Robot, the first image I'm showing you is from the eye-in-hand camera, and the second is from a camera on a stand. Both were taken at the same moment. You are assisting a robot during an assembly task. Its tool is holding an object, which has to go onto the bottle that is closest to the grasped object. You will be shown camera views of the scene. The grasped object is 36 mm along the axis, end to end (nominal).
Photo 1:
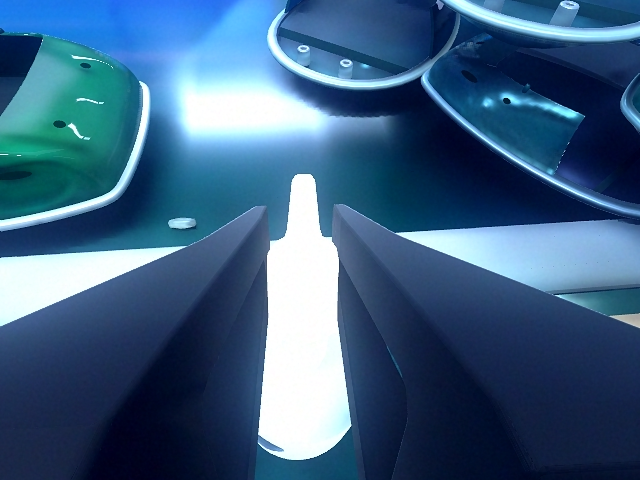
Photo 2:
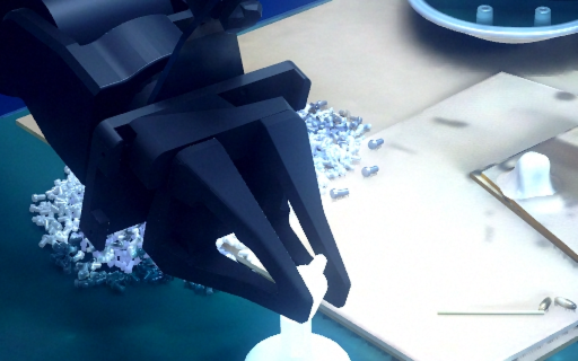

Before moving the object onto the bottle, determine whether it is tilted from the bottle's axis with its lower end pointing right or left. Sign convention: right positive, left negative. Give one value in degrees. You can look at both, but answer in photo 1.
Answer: 3
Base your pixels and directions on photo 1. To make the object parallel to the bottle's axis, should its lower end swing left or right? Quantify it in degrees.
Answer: 3° left
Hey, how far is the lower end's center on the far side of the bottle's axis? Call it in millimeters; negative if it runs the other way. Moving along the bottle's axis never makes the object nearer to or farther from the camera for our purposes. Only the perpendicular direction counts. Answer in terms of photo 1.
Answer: 0.0
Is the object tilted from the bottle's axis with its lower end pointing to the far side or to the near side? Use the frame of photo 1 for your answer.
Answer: near side
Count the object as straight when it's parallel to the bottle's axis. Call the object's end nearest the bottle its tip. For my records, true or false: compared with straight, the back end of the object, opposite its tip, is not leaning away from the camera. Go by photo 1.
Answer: False
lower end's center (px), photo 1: (303, 320)
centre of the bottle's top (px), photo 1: (303, 327)
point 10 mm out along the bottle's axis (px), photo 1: (303, 310)
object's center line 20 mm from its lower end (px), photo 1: (301, 246)
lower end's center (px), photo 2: (295, 305)
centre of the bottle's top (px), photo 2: (295, 314)
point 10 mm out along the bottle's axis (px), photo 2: (295, 294)
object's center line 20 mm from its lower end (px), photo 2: (311, 279)
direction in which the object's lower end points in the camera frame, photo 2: [-0.31, 0.56, 0.76]
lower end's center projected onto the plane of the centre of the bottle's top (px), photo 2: (295, 314)
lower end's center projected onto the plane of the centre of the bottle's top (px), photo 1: (303, 328)
